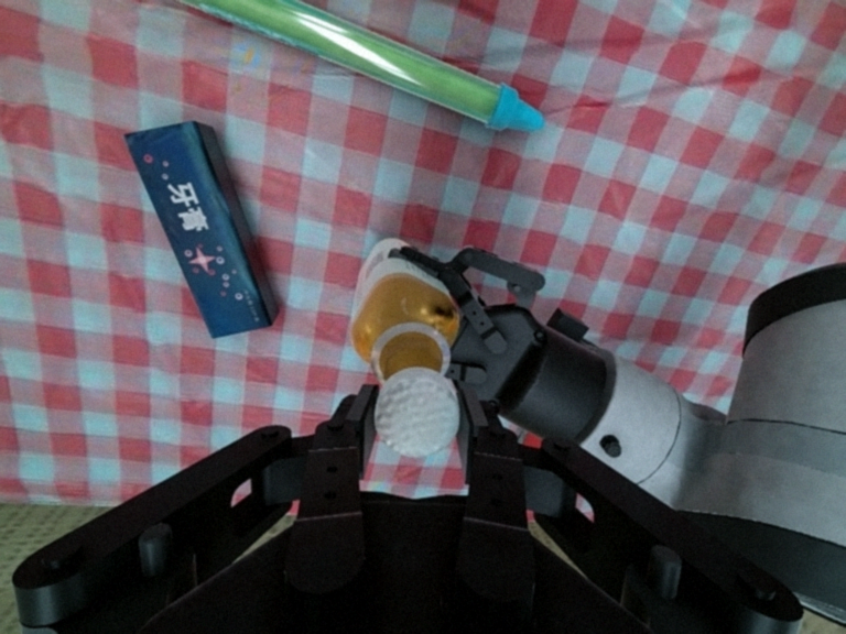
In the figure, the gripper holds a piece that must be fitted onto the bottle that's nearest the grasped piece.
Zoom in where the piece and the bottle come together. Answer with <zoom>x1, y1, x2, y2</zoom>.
<zoom>320, 250, 500, 430</zoom>
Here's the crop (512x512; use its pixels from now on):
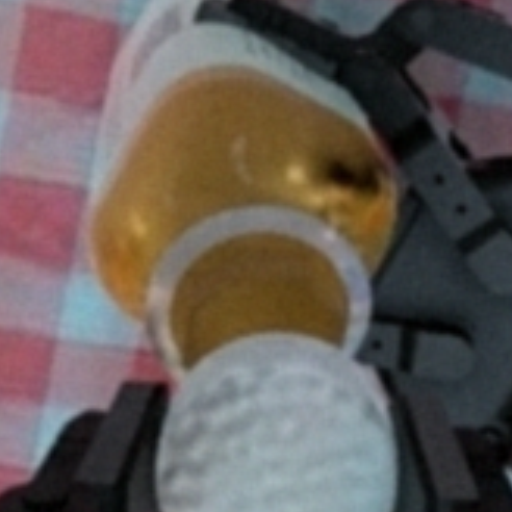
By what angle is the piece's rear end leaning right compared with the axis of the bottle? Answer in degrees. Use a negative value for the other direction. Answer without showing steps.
-5
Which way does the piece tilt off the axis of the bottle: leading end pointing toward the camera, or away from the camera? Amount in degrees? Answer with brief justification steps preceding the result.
If it were straight, the piece would be seen about 38° from end-on
It's seen about 24° from end-on
Its rear end leans 38 - 24 = 14° toward the camera, so its leading end points away from the camera
So: away, 14°
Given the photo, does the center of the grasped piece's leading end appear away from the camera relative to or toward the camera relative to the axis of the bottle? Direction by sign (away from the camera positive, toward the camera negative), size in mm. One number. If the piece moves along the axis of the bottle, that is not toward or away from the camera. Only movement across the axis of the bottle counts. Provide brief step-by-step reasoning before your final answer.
Leading end at (278, 441), bottle at (265, 344)
Gap along the axis ≈ 23.2 mm
Pushed straight on, it lands at (264, 361)
Its miss has a component of 16.5 px away from the camera
Scale that way ≈ 4.83 px/mm
Offset = 16.5 / 4.83 = 3.4 mm
So: +3.4
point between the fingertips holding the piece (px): (277, 463)
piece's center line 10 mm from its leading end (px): (276, 469)
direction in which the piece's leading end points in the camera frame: [0.00, -0.17, 0.99]
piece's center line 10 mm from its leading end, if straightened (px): (285, 483)
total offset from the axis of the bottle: 3.5 mm
